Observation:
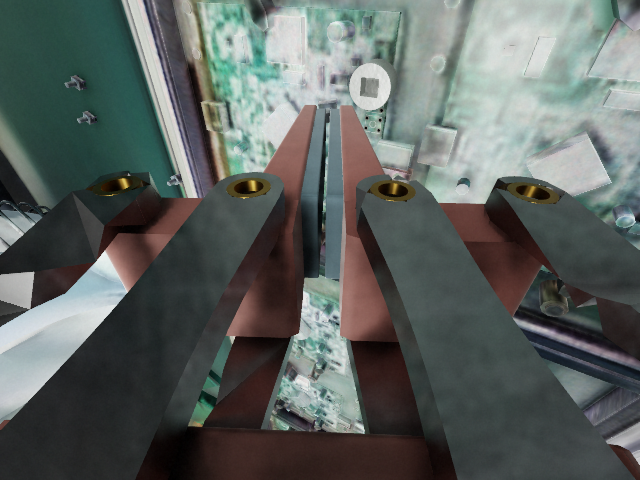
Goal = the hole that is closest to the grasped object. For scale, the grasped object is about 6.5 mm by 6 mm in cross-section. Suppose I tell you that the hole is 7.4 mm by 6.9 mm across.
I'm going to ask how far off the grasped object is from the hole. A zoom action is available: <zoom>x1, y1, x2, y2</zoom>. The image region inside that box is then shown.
<zoom>280, 20, 410, 150</zoom>
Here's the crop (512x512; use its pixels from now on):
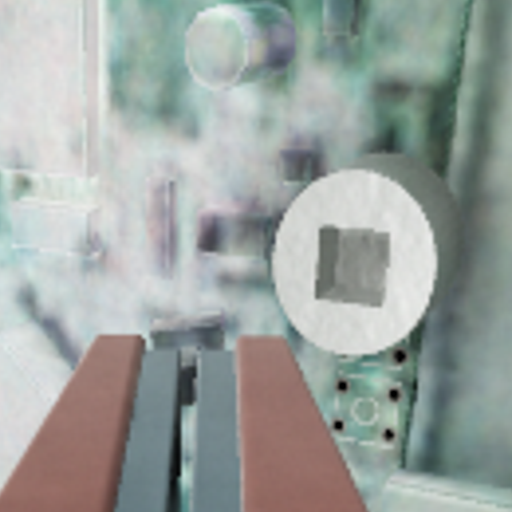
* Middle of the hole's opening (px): [351, 266]
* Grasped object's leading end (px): [191, 345]
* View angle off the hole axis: 22 deg
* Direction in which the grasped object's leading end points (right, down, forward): [0.04, -0.64, 0.77]
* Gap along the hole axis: 25 mm
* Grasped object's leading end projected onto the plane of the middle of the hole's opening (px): [292, 278]
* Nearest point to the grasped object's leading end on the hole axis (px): [257, 334]

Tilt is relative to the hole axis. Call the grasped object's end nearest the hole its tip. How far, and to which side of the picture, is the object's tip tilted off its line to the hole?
24° to the left

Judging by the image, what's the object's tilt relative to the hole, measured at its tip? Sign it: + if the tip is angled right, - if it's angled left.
-24°

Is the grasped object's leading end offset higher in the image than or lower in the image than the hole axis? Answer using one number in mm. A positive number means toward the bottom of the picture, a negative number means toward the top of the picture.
+2

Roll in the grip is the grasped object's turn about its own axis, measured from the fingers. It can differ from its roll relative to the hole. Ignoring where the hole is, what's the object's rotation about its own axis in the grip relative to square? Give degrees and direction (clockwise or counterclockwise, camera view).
8° counterclockwise

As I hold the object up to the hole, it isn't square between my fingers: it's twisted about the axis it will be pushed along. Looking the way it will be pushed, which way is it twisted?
Counterclockwise

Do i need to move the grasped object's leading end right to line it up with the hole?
Yes

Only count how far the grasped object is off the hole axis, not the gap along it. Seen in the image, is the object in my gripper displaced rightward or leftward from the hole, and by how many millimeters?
Leftward, 6 mm

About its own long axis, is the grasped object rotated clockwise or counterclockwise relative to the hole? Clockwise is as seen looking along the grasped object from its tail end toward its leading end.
Counterclockwise

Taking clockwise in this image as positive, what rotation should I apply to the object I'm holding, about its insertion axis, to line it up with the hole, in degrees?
+8°
